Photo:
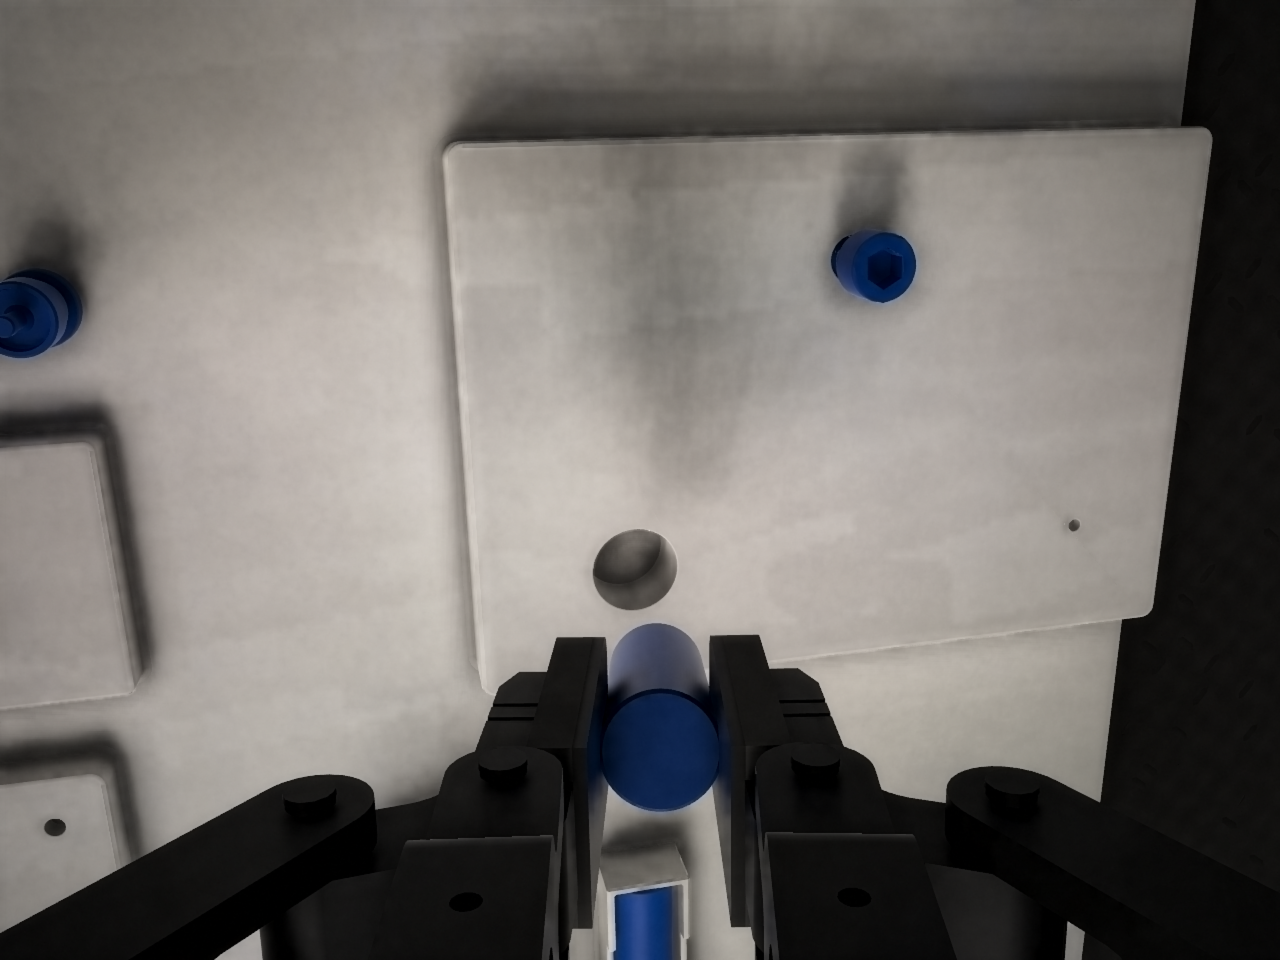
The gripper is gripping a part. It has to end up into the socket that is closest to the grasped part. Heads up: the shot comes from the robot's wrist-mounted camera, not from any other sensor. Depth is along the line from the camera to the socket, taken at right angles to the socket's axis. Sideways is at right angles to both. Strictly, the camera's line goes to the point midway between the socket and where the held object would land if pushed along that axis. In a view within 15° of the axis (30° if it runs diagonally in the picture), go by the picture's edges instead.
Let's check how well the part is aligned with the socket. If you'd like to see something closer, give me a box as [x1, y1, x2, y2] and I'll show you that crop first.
[460, 420, 980, 940]
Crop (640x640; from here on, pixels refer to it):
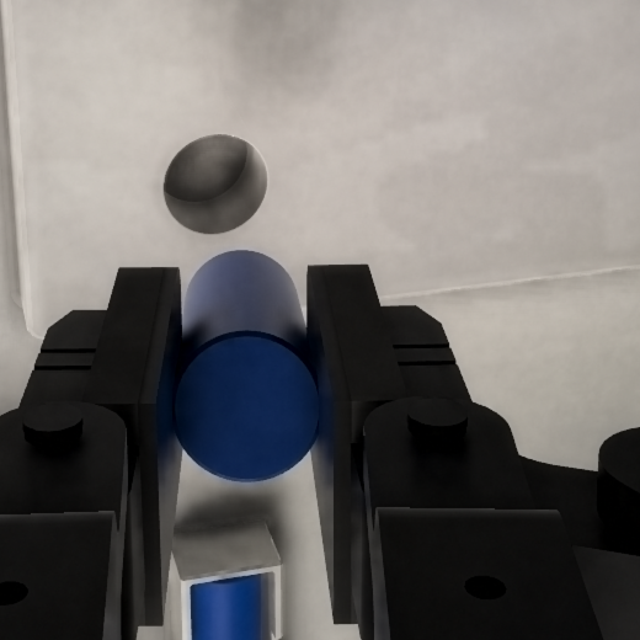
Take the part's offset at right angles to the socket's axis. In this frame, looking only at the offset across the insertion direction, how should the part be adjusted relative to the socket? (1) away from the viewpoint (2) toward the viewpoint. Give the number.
2
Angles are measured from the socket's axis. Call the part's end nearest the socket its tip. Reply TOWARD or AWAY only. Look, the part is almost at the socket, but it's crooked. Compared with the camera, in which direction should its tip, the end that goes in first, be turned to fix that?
TOWARD
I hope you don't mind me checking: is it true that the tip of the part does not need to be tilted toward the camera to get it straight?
No
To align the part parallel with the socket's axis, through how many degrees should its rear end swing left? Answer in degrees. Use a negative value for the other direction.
-5
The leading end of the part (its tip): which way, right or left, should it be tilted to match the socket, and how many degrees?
Left, 5°
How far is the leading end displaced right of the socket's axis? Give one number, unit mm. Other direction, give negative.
-5.5
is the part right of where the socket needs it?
no
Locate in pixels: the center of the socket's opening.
(216, 184)
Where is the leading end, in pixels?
(241, 306)
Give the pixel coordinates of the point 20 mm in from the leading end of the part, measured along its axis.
(243, 340)
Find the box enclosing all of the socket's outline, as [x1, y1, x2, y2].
[164, 134, 266, 233]
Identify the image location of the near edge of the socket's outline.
(192, 142)
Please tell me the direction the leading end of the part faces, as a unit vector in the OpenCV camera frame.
[0.00, -0.04, 1.00]
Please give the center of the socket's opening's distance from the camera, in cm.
22.2 cm
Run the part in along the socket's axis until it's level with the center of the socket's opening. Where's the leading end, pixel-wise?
(192, 212)
